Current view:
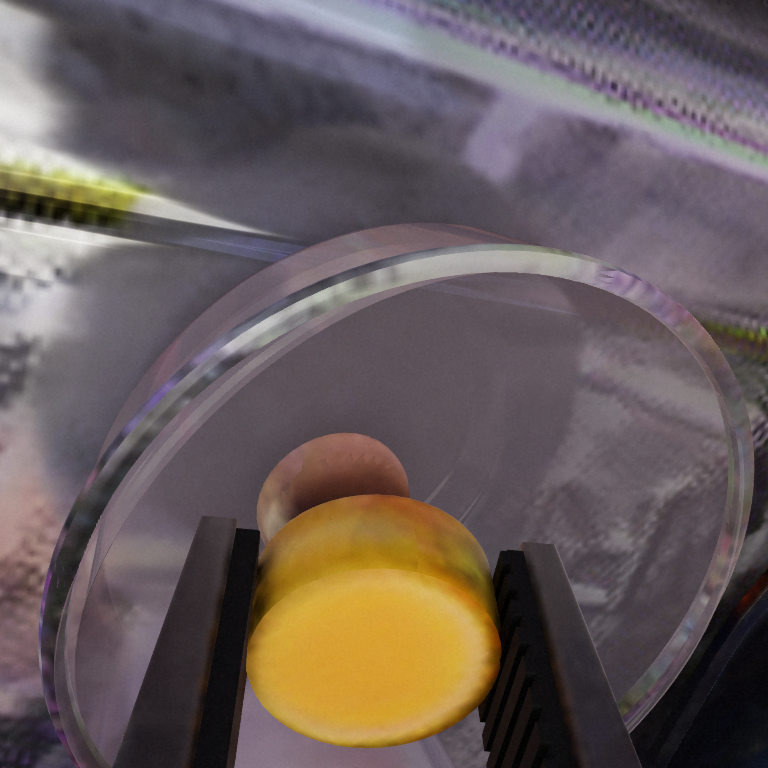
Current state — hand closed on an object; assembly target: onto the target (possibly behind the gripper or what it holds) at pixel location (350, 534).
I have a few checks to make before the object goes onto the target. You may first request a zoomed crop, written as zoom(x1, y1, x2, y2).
zoom(170, 310, 580, 720)
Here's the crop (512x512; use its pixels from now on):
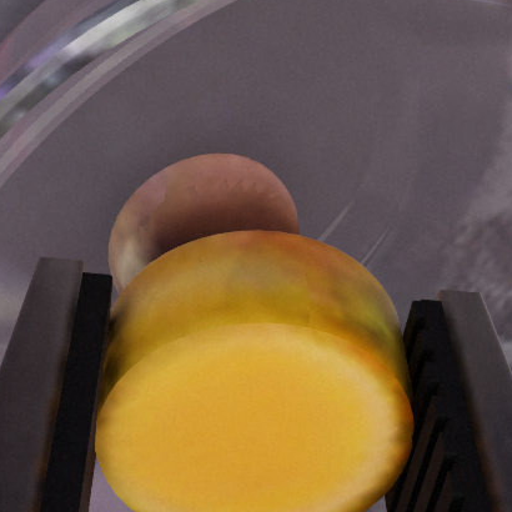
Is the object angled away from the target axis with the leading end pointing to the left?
no
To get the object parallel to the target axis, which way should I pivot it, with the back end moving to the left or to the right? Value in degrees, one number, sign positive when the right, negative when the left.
17
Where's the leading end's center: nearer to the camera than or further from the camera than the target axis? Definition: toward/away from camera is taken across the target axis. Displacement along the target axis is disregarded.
nearer
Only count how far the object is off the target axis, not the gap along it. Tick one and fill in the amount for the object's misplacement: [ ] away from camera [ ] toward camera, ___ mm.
Toward camera, 0.6 mm
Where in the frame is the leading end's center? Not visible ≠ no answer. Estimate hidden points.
(251, 342)
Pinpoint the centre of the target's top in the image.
(225, 280)
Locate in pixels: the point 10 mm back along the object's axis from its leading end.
(252, 410)
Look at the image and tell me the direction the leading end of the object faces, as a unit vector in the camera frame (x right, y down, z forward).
[-0.02, -0.48, 0.88]
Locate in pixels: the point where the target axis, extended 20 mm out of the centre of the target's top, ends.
(282, 394)
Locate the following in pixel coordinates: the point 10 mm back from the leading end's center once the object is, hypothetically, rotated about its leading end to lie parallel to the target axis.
(283, 406)
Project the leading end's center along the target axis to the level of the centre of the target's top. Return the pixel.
(219, 278)
